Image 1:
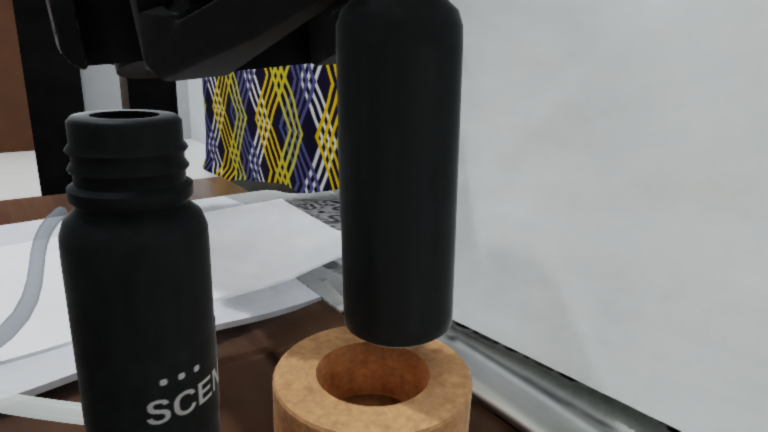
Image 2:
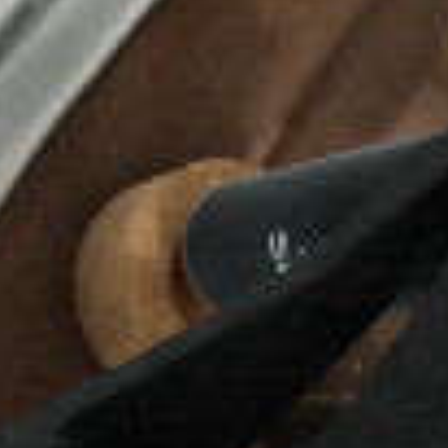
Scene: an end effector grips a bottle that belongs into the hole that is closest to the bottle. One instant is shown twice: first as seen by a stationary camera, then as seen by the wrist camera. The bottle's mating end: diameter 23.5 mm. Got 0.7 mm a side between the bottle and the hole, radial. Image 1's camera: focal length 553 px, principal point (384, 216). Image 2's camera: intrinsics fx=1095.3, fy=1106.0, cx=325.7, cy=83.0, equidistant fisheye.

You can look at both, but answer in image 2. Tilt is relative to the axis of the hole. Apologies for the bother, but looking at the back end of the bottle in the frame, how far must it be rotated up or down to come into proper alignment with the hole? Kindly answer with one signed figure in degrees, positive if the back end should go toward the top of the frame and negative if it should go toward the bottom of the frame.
+2°
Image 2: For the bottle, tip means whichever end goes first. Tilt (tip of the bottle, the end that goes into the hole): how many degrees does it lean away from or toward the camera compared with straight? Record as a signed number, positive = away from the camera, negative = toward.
-2°
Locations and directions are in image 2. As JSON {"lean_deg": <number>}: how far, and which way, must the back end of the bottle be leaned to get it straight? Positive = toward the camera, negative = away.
{"lean_deg": 2}
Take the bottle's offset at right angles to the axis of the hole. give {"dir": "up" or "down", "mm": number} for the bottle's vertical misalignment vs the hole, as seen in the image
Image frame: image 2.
{"dir": "up", "mm": 5}
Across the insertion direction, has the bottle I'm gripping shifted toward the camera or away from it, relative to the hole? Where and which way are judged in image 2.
It has shifted toward the camera.
